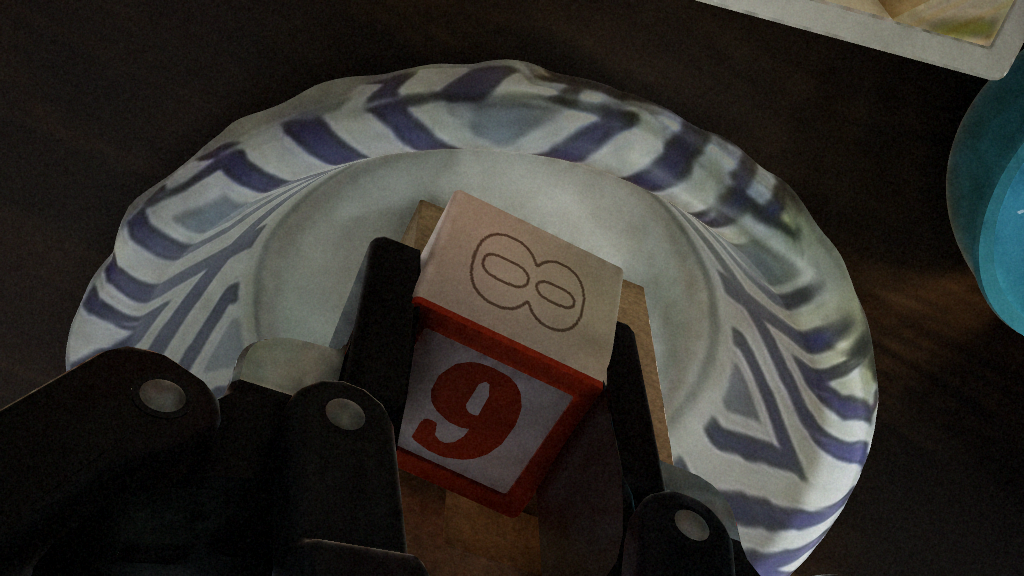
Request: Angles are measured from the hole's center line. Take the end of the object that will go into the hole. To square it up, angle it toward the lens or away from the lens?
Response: Toward the lens
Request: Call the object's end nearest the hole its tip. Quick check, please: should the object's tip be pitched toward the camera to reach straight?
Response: Yes
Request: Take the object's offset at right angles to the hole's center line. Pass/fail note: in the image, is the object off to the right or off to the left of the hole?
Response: Off to the left
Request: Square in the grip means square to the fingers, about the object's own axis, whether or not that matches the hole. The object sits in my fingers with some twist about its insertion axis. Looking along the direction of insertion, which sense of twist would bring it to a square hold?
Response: Counterclockwise
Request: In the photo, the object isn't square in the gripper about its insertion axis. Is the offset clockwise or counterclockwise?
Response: Clockwise
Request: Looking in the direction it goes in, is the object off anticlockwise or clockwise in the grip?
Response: clockwise
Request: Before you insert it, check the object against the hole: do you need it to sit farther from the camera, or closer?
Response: Closer
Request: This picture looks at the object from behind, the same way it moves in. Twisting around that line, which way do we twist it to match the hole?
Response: Counterclockwise.
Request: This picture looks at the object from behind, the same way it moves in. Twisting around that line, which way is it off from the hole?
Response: Clockwise.
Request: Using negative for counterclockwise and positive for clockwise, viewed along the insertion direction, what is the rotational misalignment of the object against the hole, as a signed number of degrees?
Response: +7.5°
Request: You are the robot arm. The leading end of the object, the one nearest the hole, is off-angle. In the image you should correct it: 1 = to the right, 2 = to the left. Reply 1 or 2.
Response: 1
